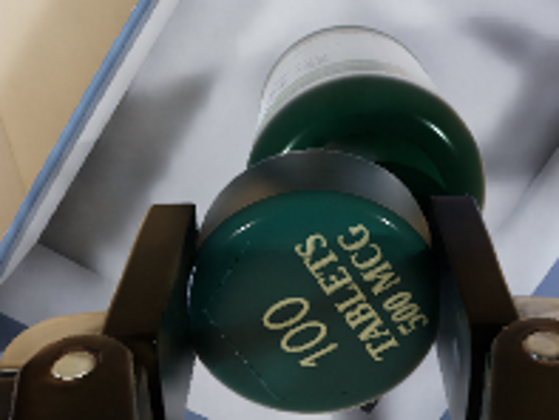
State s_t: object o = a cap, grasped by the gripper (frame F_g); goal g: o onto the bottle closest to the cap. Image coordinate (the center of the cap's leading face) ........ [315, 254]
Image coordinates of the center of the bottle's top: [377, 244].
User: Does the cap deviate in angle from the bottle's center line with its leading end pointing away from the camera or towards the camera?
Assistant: Towards
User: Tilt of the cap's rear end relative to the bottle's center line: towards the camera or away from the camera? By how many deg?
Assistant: 6° away
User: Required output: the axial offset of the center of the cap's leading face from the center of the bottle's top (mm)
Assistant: 5
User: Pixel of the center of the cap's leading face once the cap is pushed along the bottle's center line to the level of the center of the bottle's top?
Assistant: [314, 244]
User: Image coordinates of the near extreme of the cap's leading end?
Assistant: [299, 148]
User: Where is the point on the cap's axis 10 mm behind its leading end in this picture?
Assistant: [315, 286]
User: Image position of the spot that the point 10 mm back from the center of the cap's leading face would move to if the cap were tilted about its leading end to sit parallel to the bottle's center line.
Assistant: [316, 280]
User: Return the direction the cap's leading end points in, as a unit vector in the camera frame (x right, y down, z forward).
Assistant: [-0.08, -0.37, 0.92]
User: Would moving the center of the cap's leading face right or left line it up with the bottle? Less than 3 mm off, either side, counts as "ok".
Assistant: Right
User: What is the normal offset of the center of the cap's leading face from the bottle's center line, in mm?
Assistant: 11
